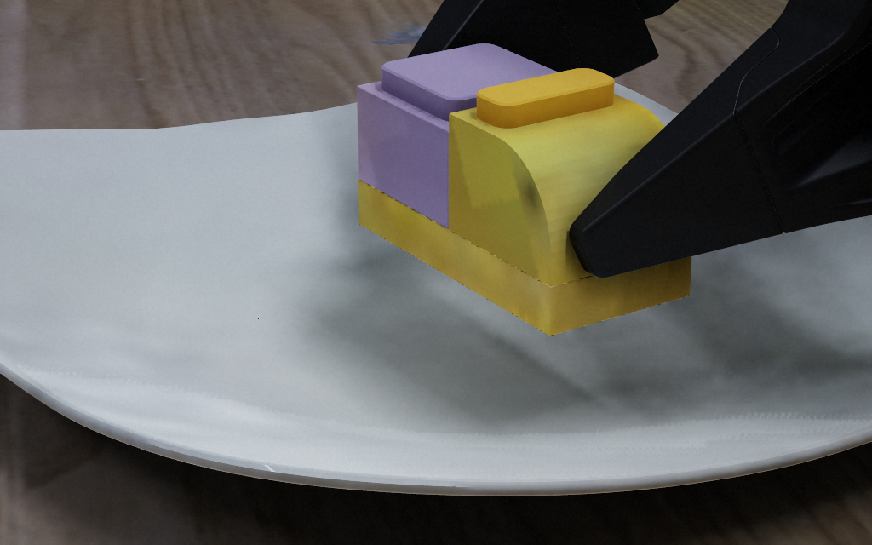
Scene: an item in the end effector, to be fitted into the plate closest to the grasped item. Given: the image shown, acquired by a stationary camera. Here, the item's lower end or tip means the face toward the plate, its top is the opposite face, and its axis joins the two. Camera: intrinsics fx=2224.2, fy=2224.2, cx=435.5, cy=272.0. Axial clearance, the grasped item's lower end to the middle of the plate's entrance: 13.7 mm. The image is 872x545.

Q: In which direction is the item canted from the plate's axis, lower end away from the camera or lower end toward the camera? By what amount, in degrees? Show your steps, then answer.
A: Lower end at [517, 259]
30 mm back along its center line: [520, 109]
If it were straight, that would be at [527, 107]
The difference has a component of 2.4 px toward the camera
At about 1.47 px/mm, that's 2.4 / 1.47 = 1.6 mm
Its top leans asin(1.6 / 30) = 3° that way, so its lower end points away from the camera
So: away, 3°

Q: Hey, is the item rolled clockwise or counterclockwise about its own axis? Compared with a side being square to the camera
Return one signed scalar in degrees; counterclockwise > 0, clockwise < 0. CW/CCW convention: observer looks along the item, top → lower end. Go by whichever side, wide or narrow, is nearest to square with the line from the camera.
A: 36

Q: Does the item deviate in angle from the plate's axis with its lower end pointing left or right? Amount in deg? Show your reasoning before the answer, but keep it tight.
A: Lower end at [517, 259]
30 mm back along its center line: [520, 109]
If it were straight, that would be at [527, 107]
The difference has a component of 7.9 px left
At about 5.4 px/mm, that's 7.9 / 5.4 = 1.5 mm
Its top leans asin(1.5 / 30) = 3° that way, so its lower end points right
So: right, 3°

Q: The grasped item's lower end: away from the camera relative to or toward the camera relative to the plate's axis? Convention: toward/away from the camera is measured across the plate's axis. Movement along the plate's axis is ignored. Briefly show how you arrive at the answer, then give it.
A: Lower end at [517, 259], plate at [466, 262]
Gap along the axis ≈ 13.7 mm
Pushed straight in, it lands at [513, 325]
Its miss has a component of 60.5 px toward the camera
Scale that way ≈ 1.76 px/mm
Offset = 60.5 / 1.76 = 34.4 mm
So: toward
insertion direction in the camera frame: [-0.05, 0.94, 0.34]
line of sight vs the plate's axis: 70°
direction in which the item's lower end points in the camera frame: [0.00, 0.92, 0.39]
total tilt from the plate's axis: 4°
